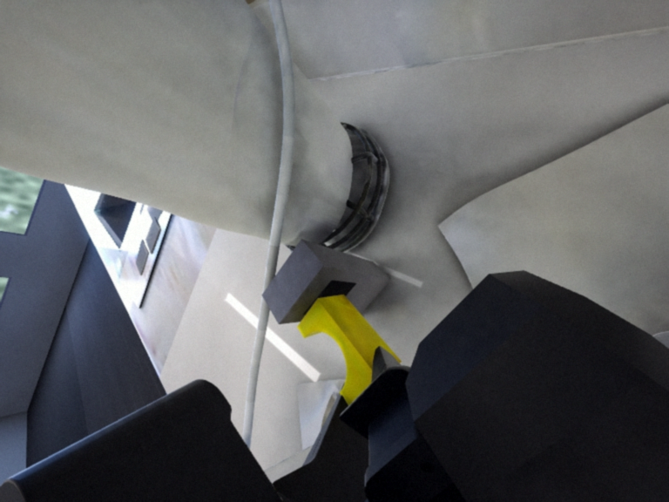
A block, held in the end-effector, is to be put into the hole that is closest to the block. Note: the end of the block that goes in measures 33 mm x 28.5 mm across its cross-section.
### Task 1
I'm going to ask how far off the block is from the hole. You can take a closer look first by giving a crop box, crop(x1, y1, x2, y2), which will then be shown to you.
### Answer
crop(210, 240, 390, 420)
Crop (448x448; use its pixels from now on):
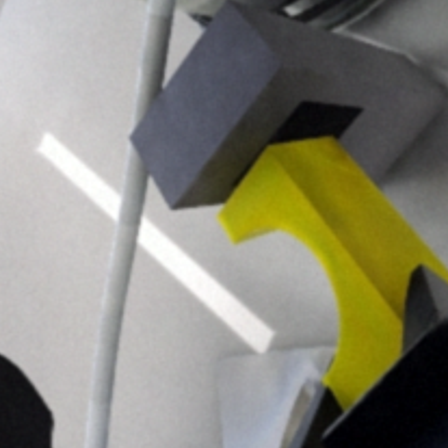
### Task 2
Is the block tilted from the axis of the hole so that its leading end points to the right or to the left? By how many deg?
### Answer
0°
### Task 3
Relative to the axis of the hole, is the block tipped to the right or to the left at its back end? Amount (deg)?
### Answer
0°
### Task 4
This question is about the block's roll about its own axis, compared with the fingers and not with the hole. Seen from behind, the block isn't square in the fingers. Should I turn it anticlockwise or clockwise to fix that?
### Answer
clockwise
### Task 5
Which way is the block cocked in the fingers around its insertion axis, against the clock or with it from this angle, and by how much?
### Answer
Against the clock, 7°
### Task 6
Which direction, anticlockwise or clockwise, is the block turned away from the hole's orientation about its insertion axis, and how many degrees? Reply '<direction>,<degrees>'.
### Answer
anticlockwise,7
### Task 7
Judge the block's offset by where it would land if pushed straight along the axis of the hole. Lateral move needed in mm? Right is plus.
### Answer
11.4 mm
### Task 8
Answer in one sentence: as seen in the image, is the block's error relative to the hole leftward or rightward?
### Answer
Its error is leftward.
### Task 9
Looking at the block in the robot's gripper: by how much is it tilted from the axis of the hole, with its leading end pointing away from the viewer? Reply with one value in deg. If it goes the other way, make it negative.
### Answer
-1
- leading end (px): [276, 173]
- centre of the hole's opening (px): [302, 144]
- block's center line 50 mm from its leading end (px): [385, 318]
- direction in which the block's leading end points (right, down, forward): [-0.59, -0.62, 0.52]
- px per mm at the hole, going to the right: 3.3
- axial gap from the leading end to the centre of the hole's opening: 1.4 mm
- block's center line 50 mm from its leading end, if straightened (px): [384, 319]
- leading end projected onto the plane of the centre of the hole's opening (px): [274, 170]
